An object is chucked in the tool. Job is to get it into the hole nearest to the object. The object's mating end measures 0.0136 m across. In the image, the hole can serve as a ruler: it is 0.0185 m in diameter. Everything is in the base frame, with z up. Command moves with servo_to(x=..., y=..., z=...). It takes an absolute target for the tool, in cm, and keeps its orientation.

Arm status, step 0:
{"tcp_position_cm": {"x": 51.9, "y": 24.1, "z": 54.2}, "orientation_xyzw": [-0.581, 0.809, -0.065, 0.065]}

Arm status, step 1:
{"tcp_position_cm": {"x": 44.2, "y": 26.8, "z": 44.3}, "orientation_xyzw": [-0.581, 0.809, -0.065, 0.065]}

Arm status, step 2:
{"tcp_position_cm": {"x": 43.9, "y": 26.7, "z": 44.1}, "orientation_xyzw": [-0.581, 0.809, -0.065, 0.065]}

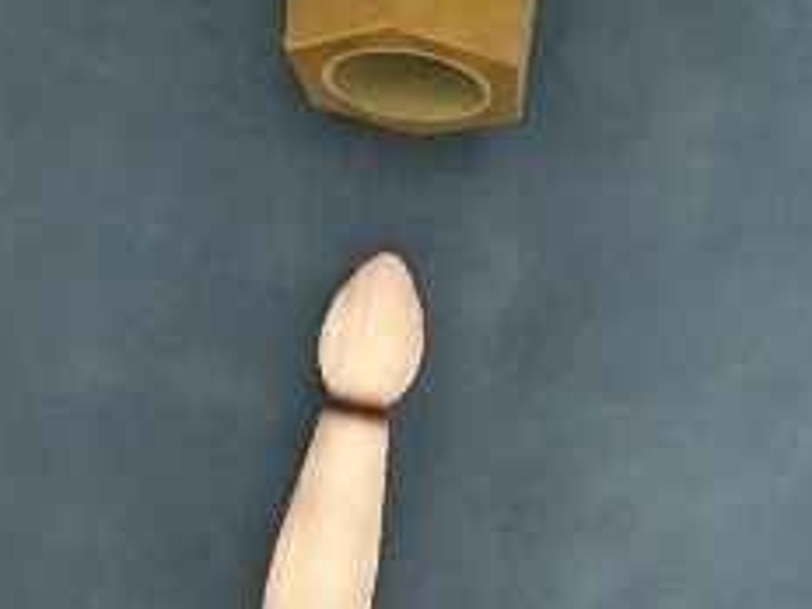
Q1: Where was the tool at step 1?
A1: {"x": 44.2, "y": 26.8, "z": 44.3}
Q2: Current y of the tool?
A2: 26.7
